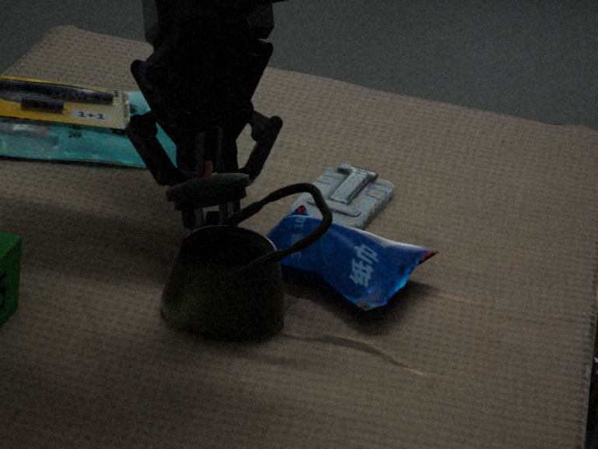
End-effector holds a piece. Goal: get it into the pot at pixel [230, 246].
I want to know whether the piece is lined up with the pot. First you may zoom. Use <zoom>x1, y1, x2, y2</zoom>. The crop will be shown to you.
<zoom>80, 130, 300, 350</zoom>
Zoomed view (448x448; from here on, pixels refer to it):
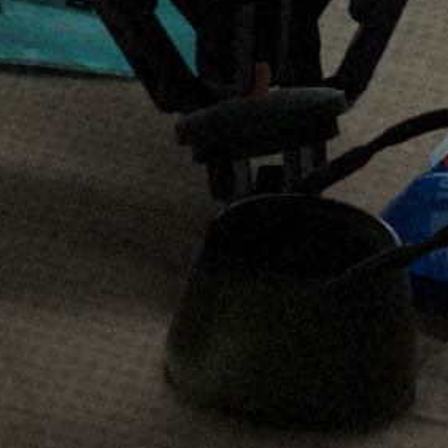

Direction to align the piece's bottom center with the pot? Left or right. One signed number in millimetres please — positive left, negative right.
-18.6

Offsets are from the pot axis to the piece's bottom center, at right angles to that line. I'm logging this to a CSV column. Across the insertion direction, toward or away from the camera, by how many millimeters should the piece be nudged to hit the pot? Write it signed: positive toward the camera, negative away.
-14.7

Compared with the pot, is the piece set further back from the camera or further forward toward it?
Further forward

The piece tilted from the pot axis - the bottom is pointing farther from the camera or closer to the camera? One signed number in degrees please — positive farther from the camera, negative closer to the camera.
-20

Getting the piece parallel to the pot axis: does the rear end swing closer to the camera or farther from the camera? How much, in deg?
closer, 20°

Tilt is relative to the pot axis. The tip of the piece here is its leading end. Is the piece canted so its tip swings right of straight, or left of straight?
Right

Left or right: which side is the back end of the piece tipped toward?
Left
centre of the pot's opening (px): (305, 236)
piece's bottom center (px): (266, 147)
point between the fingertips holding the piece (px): (243, 67)
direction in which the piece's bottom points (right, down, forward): [0.19, 0.97, 0.12]
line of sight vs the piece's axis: 84°
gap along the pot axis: 43.2 mm
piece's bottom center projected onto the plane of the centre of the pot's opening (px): (255, 248)
